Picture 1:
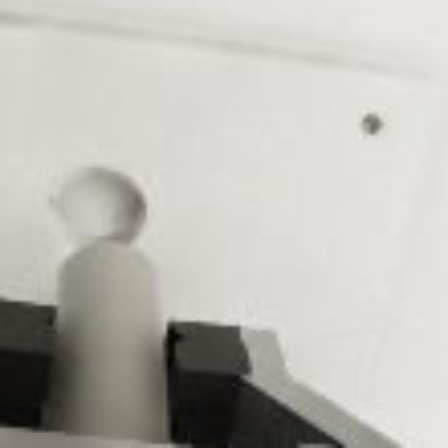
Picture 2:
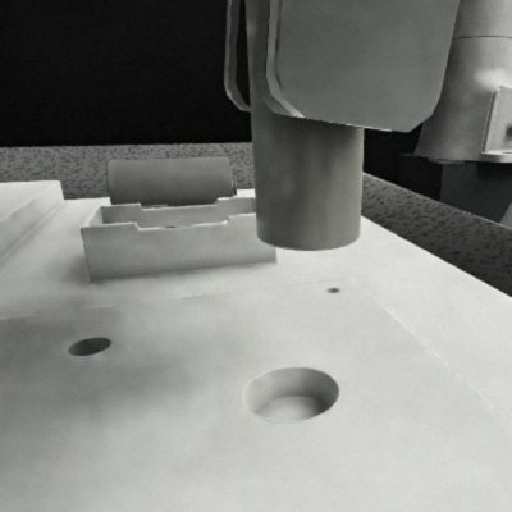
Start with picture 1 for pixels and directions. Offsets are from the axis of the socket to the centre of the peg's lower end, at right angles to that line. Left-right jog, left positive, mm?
2.6 mm
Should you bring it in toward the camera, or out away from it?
Out away from it
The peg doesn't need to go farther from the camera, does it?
Yes, it does.
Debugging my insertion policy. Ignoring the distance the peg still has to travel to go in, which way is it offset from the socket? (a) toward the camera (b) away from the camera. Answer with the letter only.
a
